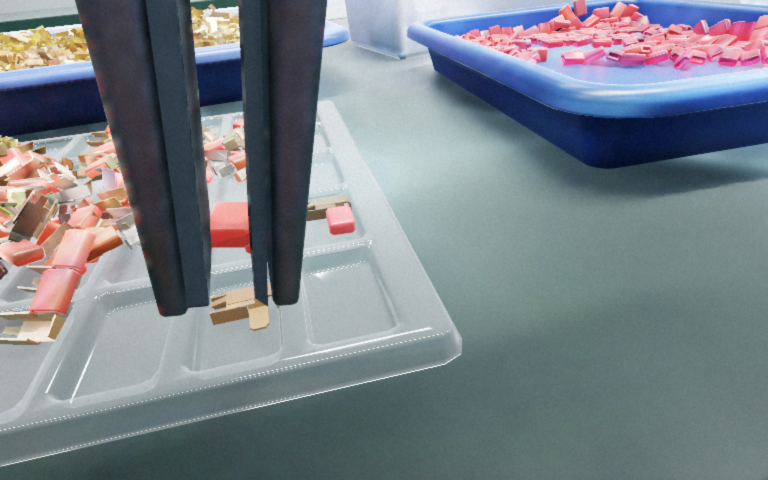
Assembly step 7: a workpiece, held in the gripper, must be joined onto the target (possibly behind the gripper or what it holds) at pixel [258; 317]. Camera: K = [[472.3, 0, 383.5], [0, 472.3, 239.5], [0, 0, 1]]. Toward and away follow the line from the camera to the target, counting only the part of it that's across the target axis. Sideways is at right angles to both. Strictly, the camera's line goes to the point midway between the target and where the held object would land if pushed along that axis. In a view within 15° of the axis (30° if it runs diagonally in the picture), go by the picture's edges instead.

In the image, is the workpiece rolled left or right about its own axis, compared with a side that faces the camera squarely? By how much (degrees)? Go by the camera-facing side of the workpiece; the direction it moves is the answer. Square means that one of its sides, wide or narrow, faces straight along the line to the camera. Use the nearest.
8° left
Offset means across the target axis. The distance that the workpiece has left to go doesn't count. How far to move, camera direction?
6 mm away from the camera.
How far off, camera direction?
6 mm too close to the camera.
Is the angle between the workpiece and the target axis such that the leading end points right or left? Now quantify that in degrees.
10° left
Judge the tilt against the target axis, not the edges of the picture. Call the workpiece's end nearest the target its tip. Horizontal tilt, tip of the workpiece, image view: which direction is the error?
Left
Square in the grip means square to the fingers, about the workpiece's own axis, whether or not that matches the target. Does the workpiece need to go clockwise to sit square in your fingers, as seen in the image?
No
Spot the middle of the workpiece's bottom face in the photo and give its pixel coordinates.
[231, 235]
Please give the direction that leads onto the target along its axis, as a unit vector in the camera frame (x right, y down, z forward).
[0.08, 0.86, 0.51]
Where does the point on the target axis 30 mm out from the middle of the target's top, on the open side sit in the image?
[225, 199]
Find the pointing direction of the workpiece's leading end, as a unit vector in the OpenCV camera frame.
[-0.10, 0.86, 0.49]
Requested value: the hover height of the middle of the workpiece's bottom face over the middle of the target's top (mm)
25
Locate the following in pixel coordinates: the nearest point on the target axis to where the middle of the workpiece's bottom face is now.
[231, 221]
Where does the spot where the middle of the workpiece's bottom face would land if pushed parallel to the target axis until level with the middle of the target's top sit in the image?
[259, 333]
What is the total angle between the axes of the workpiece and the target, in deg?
10
